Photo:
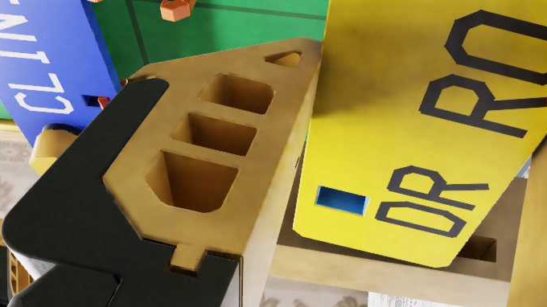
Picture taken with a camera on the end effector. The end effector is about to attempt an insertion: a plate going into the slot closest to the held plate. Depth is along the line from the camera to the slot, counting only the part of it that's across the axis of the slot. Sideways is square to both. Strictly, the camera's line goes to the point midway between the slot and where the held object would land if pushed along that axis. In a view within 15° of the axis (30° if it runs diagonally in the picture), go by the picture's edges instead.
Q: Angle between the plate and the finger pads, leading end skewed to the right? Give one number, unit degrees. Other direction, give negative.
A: 0
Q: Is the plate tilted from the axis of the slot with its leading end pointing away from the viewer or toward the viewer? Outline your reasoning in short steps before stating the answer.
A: If it were straight, the plate would be seen about 23° from end-on
It's seen about 28° from end-on
Its rear end leans 28 - 23 = 5° away from the viewer, so its leading end points toward the viewer
So: toward
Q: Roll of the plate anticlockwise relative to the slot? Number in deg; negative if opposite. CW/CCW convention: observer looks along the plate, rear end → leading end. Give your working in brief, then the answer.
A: Across its leading end, its midline runs from [299, 224] to [441, 258]
Matched to the slot, that would run from [298, 228] to [442, 254]
So it's rolled about 4° clockwise
So: -4
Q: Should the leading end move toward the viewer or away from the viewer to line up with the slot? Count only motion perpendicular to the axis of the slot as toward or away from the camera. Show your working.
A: Leading end at [371, 241], slot at [422, 238]
Gap along the axis ≈ 9.1 mm
Pushed straight in, it lands at [366, 253]
Its miss has a component of 37.1 px toward the viewer
Scale that way ≈ 3.03 px/mm
Offset = 37.1 / 3.03 = 12.2 mm
So: away
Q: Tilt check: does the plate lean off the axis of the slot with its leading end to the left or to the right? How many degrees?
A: 1° left
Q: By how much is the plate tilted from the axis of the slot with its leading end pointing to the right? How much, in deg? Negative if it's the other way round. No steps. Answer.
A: -1
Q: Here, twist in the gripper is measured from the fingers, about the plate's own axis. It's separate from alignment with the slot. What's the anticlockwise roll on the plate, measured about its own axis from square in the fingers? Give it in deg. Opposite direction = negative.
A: 0
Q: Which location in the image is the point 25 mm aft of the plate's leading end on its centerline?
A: [389, 198]
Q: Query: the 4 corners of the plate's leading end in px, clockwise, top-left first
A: [302, 214], [443, 247], [440, 269], [296, 235]
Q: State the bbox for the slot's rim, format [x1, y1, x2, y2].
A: [347, 214, 496, 262]
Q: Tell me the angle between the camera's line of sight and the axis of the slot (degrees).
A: 25
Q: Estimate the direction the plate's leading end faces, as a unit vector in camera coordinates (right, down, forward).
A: [-0.15, 0.45, 0.88]
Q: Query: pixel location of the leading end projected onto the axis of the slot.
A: [429, 227]
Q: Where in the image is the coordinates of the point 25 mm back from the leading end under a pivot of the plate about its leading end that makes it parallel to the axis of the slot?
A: [385, 204]
